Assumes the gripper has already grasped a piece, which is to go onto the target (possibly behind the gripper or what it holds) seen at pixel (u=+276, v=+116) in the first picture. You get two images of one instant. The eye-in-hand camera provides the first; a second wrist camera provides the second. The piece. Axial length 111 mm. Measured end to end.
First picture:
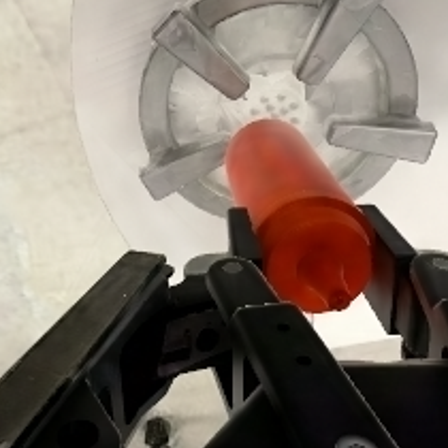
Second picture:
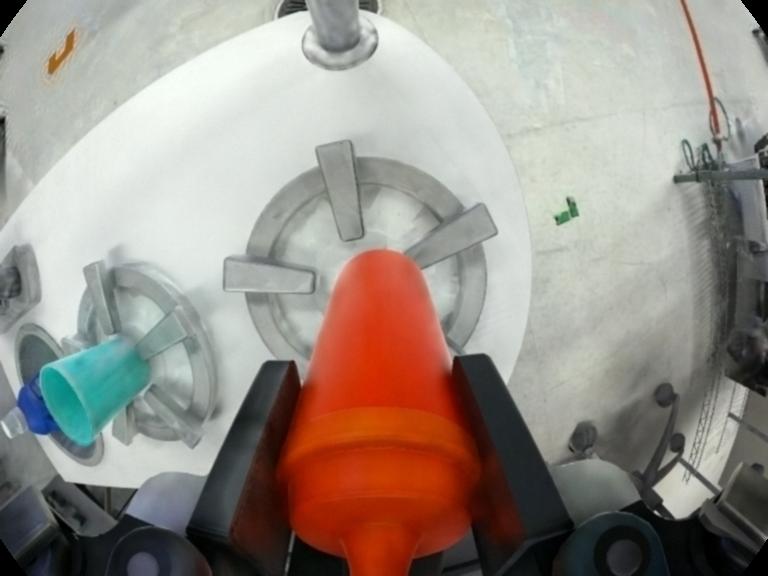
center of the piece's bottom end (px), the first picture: (267, 159)
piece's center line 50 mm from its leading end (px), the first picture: (288, 201)
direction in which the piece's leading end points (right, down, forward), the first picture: [0.02, -0.30, 0.95]
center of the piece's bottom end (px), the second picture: (381, 292)
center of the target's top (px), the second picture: (363, 284)
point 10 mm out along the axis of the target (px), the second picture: (363, 288)
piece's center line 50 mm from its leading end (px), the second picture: (381, 372)
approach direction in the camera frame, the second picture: [-0.04, -0.18, 0.98]
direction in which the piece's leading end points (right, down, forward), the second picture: [-0.01, -0.40, 0.92]
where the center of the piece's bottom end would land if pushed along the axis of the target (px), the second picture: (378, 277)
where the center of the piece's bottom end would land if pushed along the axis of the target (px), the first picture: (259, 122)

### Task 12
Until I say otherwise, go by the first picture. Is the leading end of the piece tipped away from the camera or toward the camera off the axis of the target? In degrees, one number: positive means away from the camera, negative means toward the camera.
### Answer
+12

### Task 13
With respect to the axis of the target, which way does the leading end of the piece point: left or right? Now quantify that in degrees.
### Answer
left, 5°

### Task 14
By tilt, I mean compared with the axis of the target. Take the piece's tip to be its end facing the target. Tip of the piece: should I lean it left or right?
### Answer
Right.

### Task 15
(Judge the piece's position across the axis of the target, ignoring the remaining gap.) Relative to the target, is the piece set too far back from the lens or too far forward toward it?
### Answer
Too far back from the lens, 1 mm.

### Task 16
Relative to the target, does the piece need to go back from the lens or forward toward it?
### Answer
Forward toward the lens, 1 mm.

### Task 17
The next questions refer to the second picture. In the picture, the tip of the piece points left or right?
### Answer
right

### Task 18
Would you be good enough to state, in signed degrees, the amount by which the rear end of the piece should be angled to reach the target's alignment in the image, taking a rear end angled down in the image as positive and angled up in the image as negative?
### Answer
-13°
